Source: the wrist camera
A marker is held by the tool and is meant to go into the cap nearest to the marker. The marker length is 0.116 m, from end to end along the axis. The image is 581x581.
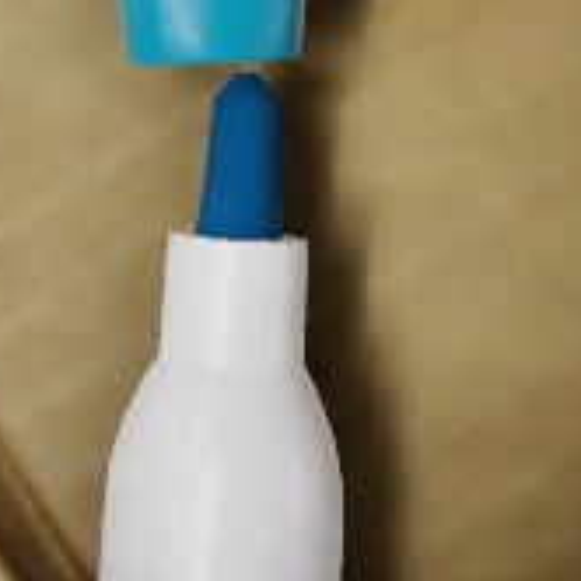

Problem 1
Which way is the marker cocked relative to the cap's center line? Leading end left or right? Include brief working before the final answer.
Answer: Leading end at (246, 72)
30 mm back along its center line: (224, 479)
If it were straight, that would be at (260, 479)
The difference has a component of 36.6 px left
At about 13.85 px/mm, that's 36.6 / 13.85 = 2.6 mm
Its back end leans asin(2.6 / 30) = 5° that way, so its leading end points right
Answer: Right
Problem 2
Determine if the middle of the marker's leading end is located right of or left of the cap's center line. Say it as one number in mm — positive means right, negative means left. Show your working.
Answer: Leading end at (246, 72), cap at (213, 62)
Gap along the axis ≈ 0.9 mm
Pushed straight in, it lands at (246, 60)
Its miss has a component of 33.3 px right
Scale that way ≈ 14.0 px/mm
Offset = 33.3 / 14.0 = 2.4 mm
Answer: 2.4
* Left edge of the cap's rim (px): (136, 65)
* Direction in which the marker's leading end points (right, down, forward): [0.05, -1.00, -0.05]
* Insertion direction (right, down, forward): [-0.04, -1.00, -0.04]
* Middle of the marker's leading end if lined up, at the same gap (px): (213, 74)
